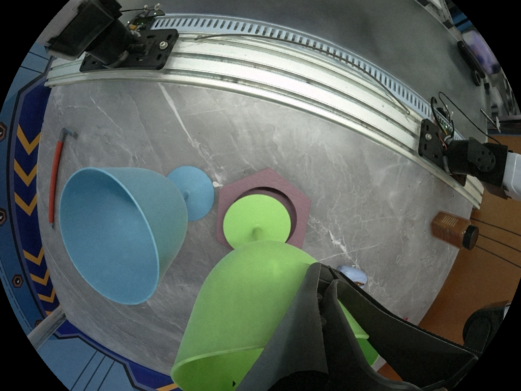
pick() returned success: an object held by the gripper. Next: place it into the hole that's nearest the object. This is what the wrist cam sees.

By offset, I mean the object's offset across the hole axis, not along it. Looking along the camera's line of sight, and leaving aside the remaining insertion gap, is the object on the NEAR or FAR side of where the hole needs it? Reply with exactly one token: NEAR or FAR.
FAR
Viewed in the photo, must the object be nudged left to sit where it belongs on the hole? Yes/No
No
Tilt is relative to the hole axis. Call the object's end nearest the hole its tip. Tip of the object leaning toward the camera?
Yes
